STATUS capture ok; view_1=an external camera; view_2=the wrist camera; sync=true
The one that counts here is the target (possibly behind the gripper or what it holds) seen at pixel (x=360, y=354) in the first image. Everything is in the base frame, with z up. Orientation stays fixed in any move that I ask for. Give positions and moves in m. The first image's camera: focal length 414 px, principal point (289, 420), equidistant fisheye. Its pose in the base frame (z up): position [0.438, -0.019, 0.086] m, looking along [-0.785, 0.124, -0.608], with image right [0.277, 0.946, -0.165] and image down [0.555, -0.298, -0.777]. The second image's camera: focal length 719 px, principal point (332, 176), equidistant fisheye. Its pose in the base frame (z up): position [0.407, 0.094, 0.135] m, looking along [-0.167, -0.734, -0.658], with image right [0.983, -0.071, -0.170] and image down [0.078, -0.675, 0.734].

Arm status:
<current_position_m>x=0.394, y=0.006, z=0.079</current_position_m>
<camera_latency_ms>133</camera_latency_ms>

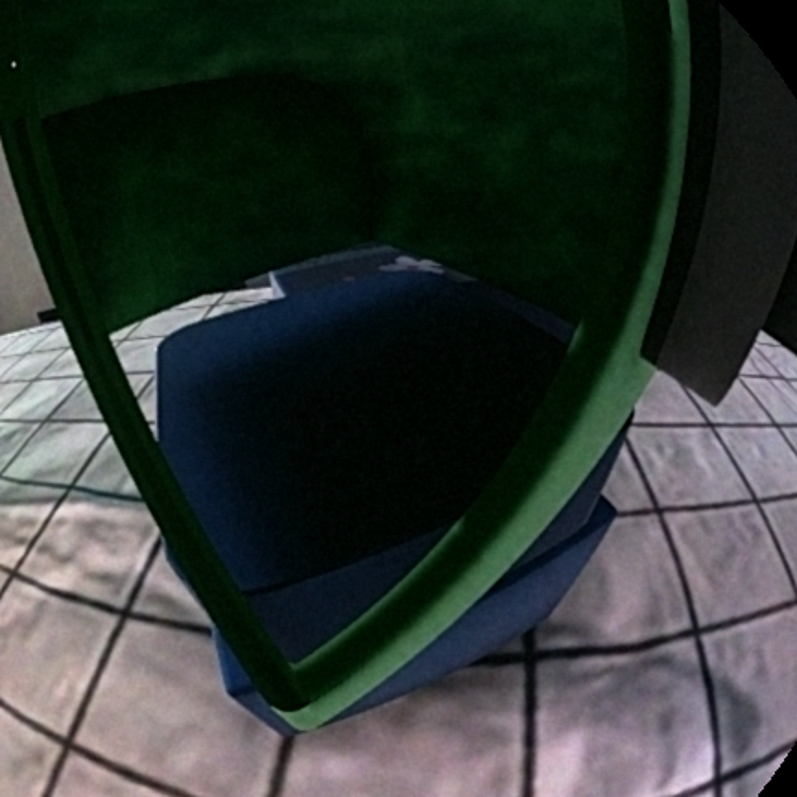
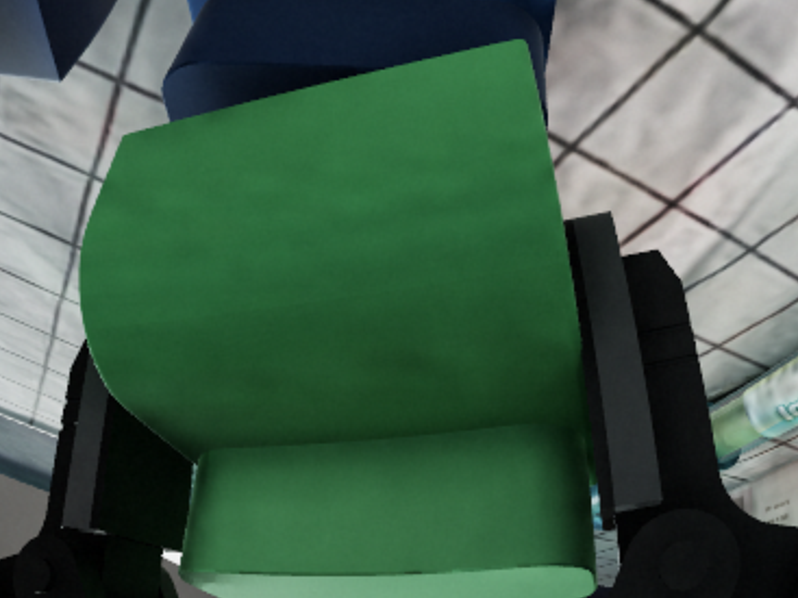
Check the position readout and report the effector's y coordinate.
0.006

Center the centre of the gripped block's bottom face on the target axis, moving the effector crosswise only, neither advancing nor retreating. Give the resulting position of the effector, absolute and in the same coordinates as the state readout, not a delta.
x=0.390, y=0.007, z=0.079
